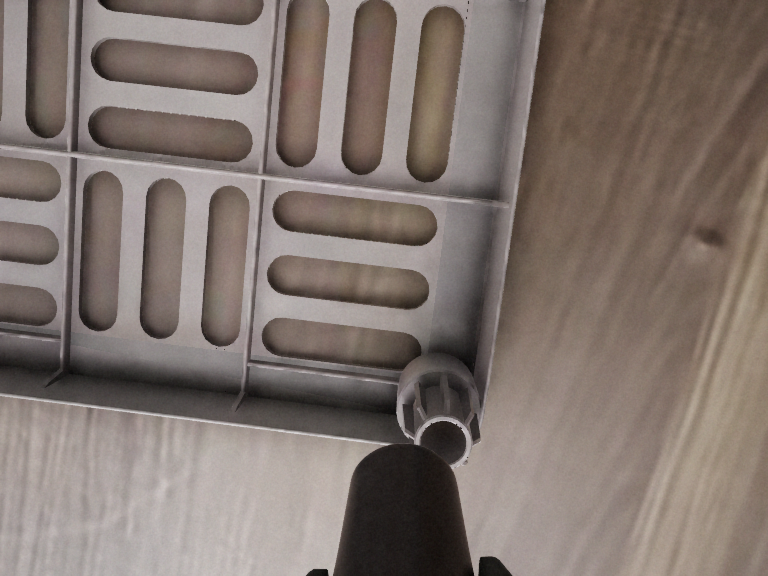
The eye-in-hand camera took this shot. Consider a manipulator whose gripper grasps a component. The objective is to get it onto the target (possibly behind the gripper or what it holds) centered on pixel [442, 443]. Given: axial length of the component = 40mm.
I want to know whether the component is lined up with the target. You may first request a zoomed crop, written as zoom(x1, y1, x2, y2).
zoom(320, 346, 550, 576)
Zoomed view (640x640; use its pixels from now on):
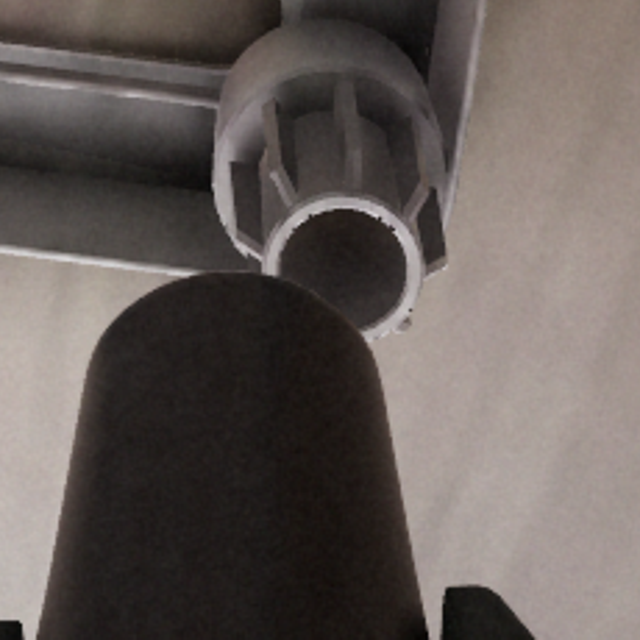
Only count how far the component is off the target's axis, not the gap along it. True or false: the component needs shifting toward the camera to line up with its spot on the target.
True
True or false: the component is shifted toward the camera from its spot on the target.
False
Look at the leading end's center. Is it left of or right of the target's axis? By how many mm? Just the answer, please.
Left, 10 mm
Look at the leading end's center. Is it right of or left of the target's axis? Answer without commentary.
Left
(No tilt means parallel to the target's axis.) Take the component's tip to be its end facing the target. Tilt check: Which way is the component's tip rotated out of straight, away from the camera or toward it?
The tip is rotated 13° toward the camera.
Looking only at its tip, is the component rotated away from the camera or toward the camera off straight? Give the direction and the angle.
Toward the camera, 13°
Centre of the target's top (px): x=342, y=270
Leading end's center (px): x=232, y=384
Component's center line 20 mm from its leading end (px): x=232, y=590
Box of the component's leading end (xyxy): [86, 261, 379, 500]
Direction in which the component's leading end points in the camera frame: [0.03, -0.36, 0.93]
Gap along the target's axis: 19 mm
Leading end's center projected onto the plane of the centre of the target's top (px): x=234, y=283
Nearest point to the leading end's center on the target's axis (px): x=356, y=369
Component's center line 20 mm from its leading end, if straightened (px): x=230, y=531
